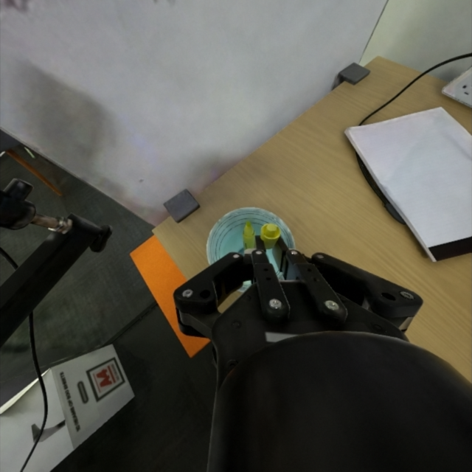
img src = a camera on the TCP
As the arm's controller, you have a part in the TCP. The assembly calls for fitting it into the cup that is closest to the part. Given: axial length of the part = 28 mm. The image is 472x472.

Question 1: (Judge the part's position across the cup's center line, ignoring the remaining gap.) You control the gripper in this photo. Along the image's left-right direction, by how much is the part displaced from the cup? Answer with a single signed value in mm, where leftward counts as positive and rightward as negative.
-18.5 mm
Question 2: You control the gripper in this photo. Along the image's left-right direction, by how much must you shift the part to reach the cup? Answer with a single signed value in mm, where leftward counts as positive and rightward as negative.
+18.5 mm
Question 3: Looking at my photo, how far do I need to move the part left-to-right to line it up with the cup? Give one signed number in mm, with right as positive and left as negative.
-18.5 mm
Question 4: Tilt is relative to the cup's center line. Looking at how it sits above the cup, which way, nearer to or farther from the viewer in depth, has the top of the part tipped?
Away from the viewer
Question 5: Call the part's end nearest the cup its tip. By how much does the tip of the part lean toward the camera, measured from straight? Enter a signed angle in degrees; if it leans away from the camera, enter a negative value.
16°
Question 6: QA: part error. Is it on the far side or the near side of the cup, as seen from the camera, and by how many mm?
Far side, 4.7 mm
